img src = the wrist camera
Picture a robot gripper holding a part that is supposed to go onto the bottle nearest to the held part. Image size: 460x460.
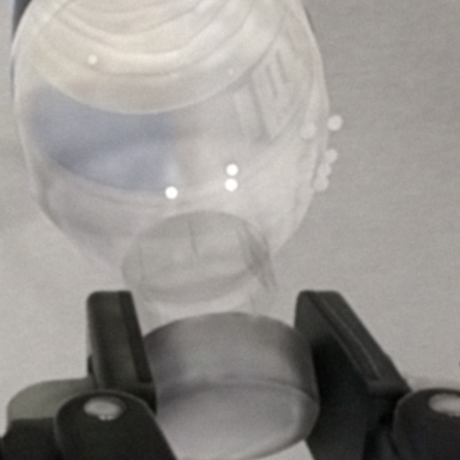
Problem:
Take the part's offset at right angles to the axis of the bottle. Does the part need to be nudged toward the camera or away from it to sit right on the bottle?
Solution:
Toward it
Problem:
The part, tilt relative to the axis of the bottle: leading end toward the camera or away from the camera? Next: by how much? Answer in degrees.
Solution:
toward, 11°
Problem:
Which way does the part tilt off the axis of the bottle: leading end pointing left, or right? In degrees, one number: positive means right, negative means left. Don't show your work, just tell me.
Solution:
+2
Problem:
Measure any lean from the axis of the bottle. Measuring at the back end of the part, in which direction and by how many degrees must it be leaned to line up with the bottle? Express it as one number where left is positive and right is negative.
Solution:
-2°
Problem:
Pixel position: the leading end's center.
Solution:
[214, 358]
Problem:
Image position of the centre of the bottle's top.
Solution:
[202, 305]
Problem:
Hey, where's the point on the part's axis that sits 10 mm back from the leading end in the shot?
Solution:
[222, 415]
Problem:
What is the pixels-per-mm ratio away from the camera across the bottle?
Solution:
4.2
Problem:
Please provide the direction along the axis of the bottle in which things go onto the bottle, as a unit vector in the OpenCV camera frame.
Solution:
[-0.02, -0.69, 0.73]
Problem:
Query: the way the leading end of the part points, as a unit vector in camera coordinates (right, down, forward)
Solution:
[-0.02, -0.81, 0.58]
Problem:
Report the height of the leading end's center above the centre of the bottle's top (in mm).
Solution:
7.8 mm
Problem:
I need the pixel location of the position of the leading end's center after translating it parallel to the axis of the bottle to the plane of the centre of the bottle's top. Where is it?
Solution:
[208, 323]
